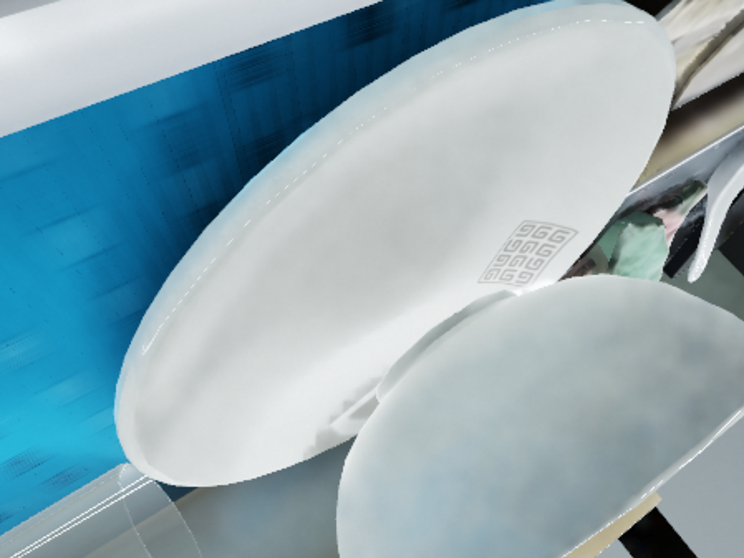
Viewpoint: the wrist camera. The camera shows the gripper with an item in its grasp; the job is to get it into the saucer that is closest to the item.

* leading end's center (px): (445, 347)
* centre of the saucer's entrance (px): (425, 317)
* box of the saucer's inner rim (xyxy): [143, 37, 659, 481]
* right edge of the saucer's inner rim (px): (651, 137)
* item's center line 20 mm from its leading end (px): (490, 406)
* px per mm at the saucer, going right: 3.7

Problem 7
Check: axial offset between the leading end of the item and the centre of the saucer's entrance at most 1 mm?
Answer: no
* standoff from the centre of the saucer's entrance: 11 mm
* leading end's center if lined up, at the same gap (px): (448, 346)

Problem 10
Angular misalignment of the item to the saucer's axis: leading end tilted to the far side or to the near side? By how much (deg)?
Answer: 1 degree to the near side
